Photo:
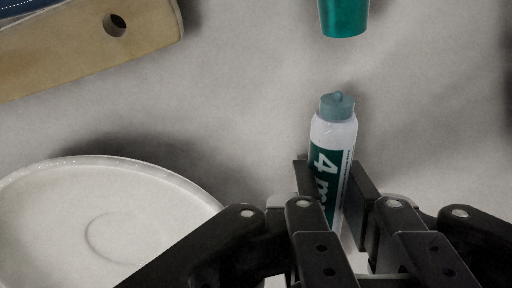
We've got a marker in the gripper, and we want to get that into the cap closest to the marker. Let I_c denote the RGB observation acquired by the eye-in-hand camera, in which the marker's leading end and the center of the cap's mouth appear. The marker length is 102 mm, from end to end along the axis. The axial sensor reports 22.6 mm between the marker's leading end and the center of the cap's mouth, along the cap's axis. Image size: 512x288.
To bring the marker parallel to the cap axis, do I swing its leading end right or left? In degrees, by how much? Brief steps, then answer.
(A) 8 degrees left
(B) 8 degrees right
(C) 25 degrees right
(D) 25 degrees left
Leading end at (338, 90)
50 mm back along its center line: (324, 197)
If it were straight, that would be at (342, 192)
The difference has a component of 17.2 px left
At about 2.37 px/mm, that's 17.2 / 2.37 = 7.3 mm
Its tail end leans asin(7.3 / 50) = 8° that way, so its leading end points right
Answer: A
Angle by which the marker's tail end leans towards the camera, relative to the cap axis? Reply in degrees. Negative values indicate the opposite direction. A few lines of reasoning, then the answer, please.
Leading end at (338, 90)
50 mm back along its center line: (324, 197)
If it were straight, that would be at (342, 192)
The difference has a component of 6.4 px towards the camera
At about 1.61 px/mm, that's 6.4 / 1.61 = 4.0 mm
Its tail end leans asin(4.0 / 50) = 5° that way, so its leading end points away from the camera
Answer: +5
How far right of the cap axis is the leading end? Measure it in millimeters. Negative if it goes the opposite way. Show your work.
Leading end at (338, 90), cap at (344, 29)
Gap along the axis ≈ 22.6 mm
Pushed straight in, it lands at (336, 30)
Its miss has a component of 7.5 px left
Scale that way ≈ 3.14 px/mm
Offset = 7.5 / 3.14 = 2.4 mm
Answer: -2.4
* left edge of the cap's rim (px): (323, 31)
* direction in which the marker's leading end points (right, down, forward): [0.01, -0.85, -0.53]
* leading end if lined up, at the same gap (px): (345, 90)
